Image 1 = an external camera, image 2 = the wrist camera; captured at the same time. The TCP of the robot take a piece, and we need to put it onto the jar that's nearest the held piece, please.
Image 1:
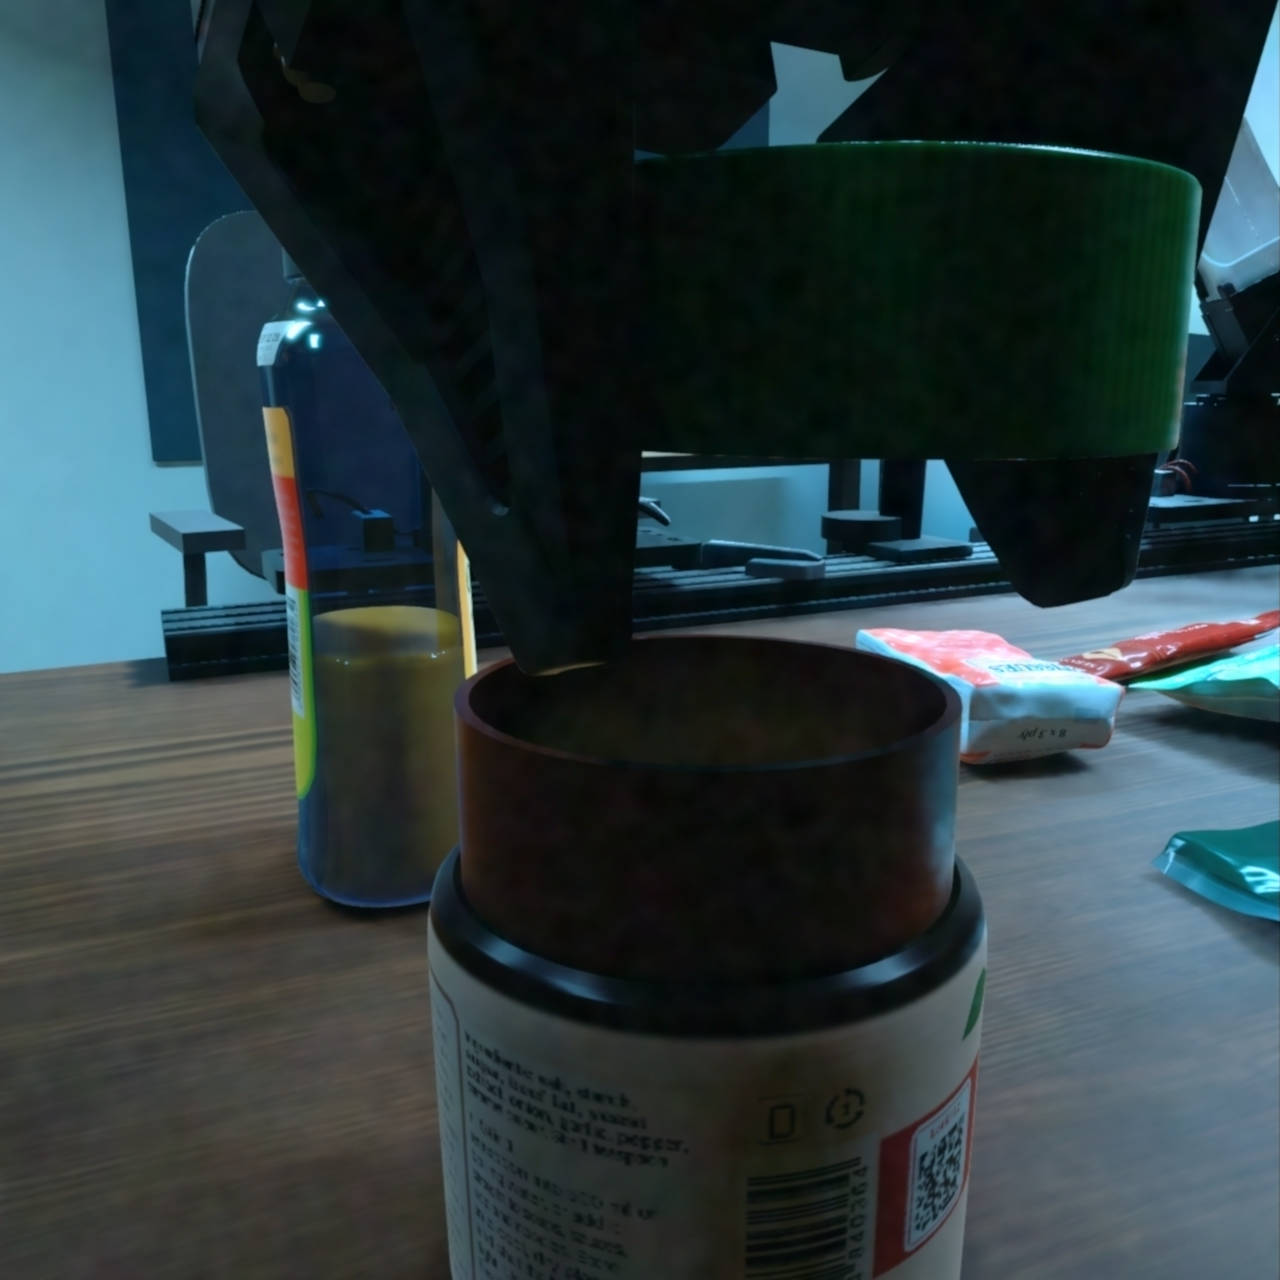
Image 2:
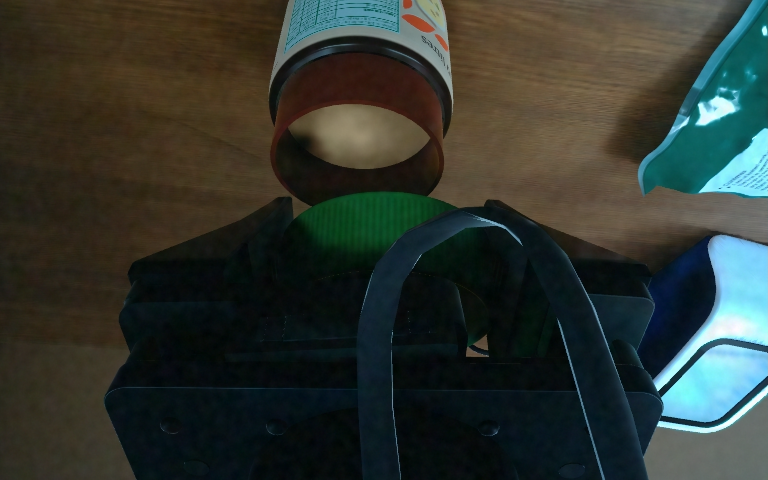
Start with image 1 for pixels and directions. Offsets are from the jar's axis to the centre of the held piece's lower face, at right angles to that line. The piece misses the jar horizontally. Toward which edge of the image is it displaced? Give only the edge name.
right
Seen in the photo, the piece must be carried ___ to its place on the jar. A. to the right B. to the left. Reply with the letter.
B
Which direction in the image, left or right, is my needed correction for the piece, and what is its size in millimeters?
Left, 14.5 mm
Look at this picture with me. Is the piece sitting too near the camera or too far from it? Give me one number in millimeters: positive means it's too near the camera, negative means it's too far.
+2.0 mm
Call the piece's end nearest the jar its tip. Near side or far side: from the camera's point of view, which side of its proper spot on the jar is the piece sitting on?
Near side
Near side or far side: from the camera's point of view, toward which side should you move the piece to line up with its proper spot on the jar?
Far side
